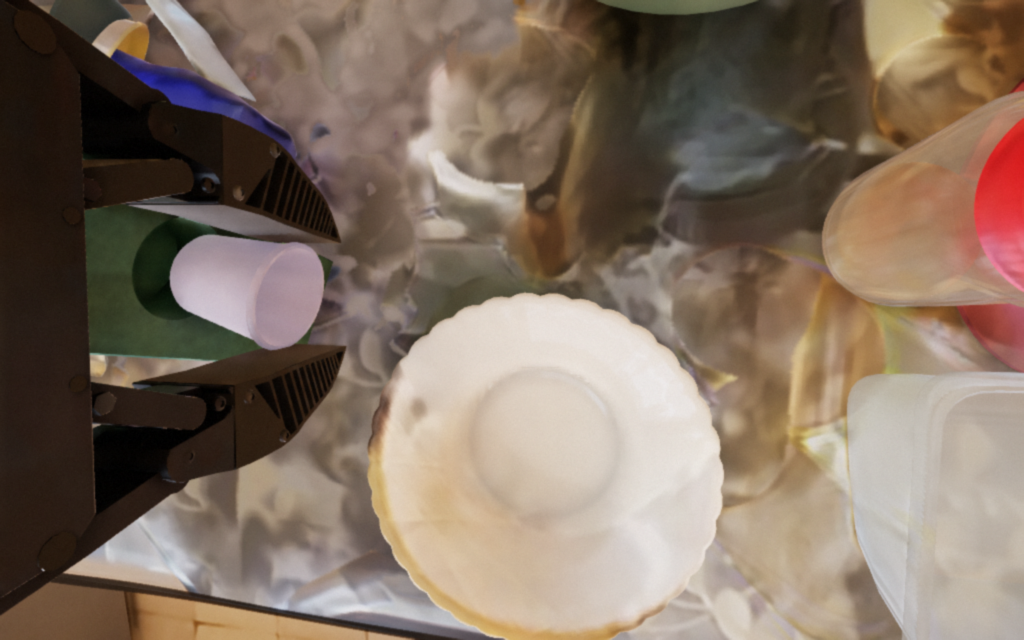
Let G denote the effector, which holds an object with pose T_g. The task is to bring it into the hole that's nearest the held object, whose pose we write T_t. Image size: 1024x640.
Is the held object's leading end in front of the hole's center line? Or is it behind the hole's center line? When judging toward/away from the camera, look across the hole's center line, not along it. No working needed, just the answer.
Behind
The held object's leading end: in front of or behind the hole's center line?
Behind
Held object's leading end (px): (202, 273)
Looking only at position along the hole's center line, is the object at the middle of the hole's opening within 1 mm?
Yes
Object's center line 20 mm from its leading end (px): (249, 286)
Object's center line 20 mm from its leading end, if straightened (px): (249, 285)
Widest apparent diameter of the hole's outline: 106 px
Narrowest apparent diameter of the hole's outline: 90 px
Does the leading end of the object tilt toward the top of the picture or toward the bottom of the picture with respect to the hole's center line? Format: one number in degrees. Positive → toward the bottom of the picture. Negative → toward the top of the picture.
-1
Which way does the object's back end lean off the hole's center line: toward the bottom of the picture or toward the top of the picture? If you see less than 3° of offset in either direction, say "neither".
neither
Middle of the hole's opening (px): (184, 269)
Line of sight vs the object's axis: 48°
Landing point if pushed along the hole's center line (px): (202, 273)
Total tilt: 1°
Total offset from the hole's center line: 8.1 mm
